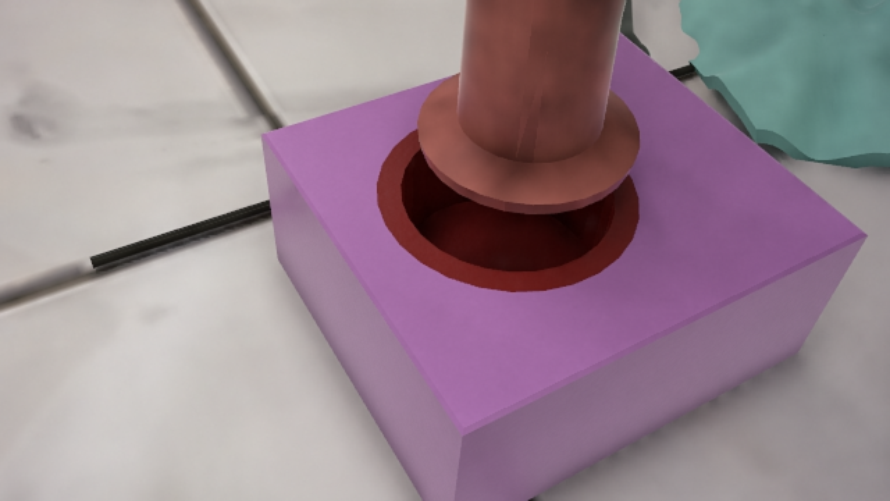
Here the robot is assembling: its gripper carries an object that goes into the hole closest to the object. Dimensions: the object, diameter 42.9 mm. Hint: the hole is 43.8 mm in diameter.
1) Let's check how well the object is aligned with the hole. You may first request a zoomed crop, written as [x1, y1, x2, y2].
[320, 0, 710, 390]
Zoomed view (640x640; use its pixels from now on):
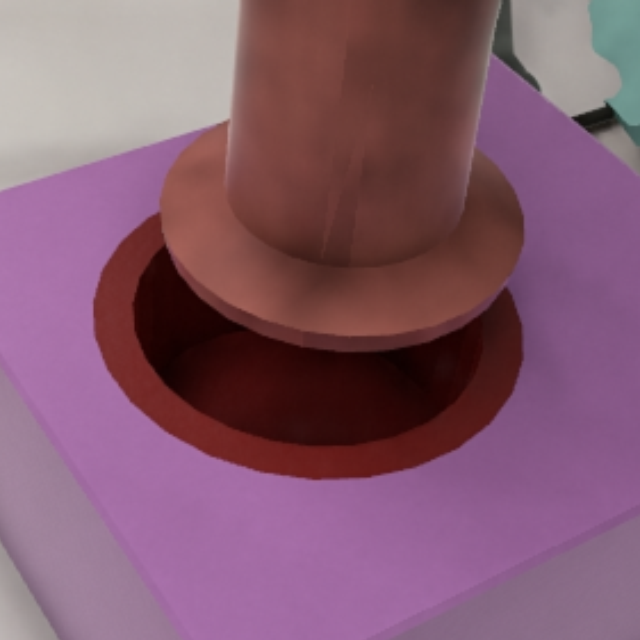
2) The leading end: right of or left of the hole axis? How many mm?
2 mm right
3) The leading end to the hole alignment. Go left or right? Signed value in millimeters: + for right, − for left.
-2
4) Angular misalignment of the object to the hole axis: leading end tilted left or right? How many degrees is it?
1 deg right
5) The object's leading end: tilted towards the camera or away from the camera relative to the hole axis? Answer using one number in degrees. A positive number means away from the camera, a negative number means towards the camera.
1
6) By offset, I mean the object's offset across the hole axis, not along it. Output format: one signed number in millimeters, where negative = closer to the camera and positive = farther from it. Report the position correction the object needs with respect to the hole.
-3
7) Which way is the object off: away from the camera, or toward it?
away
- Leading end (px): (339, 227)
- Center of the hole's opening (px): (308, 314)
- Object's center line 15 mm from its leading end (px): (352, 124)
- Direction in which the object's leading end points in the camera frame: [-0.03, 0.67, 0.74]
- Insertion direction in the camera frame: [-0.05, 0.68, 0.73]
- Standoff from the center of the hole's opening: 12 mm
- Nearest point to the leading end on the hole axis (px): (319, 238)
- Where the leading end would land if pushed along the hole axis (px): (327, 302)
